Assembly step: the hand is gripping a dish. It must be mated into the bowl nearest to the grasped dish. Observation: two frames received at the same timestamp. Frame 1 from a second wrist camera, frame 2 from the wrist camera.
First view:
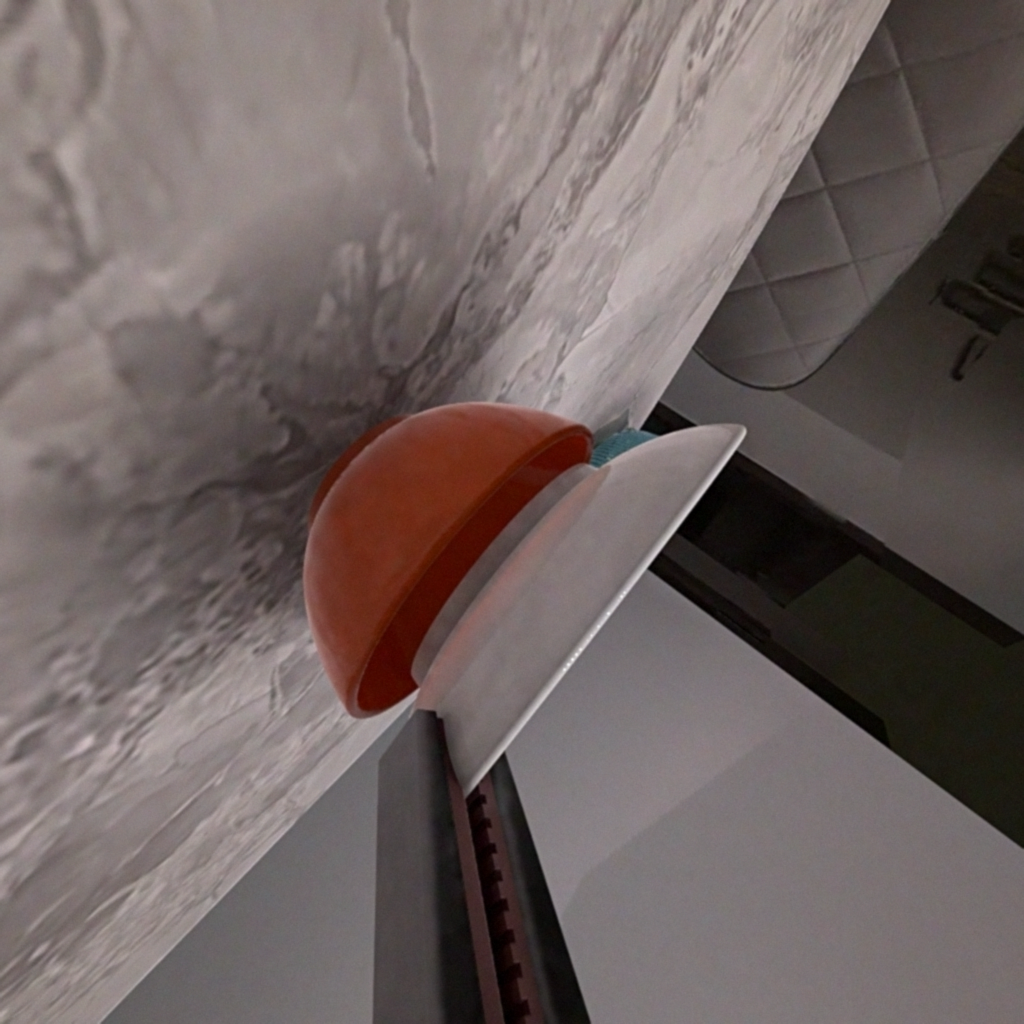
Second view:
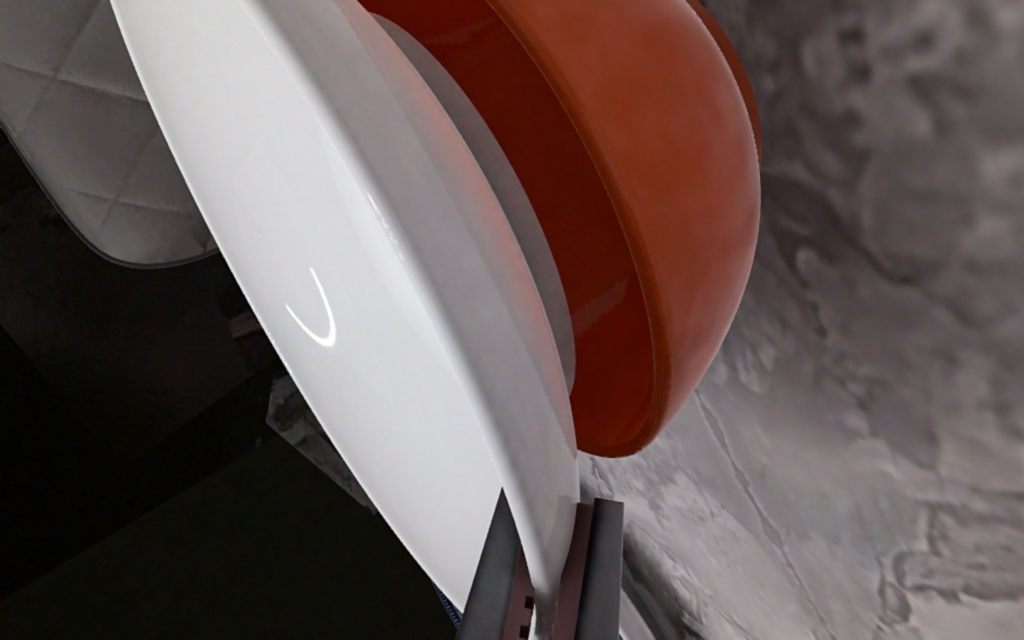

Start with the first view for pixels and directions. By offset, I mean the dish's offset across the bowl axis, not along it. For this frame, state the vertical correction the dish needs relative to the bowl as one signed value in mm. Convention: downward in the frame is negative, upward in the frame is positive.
-4.9 mm

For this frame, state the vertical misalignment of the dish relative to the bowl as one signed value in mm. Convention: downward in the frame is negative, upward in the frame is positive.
+4.9 mm
